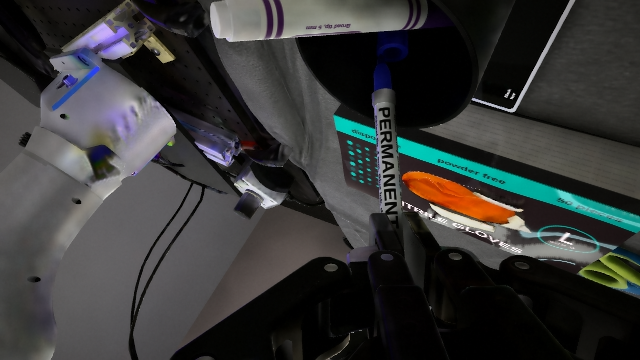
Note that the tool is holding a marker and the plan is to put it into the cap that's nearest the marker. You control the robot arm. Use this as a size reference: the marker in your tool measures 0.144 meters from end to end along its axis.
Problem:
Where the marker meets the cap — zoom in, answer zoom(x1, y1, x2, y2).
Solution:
zoom(320, 30, 420, 130)
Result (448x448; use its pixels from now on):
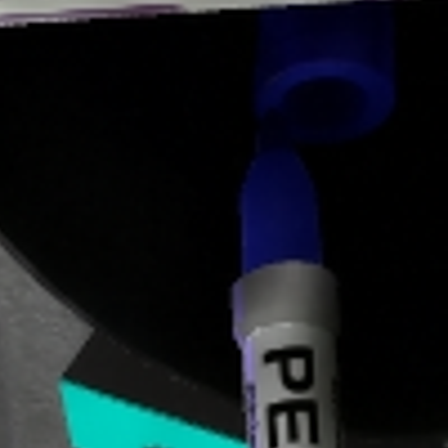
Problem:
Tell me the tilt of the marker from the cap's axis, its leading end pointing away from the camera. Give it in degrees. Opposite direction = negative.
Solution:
0
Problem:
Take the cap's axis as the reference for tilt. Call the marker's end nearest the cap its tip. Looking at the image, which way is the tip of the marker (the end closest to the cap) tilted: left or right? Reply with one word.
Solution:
left
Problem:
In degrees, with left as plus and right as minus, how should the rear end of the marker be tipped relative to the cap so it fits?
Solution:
+4°
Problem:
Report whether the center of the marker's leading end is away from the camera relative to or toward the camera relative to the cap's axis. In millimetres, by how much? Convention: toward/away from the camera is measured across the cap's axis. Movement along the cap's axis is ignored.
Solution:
Toward, 1.6 mm
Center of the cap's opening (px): [324, 104]
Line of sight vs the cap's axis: 55°
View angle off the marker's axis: 55°
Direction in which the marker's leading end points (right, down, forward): [-0.01, -0.95, 0.31]
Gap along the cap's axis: 1.7 mm
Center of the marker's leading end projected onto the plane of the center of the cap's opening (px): [272, 98]
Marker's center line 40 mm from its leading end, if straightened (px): [265, 432]
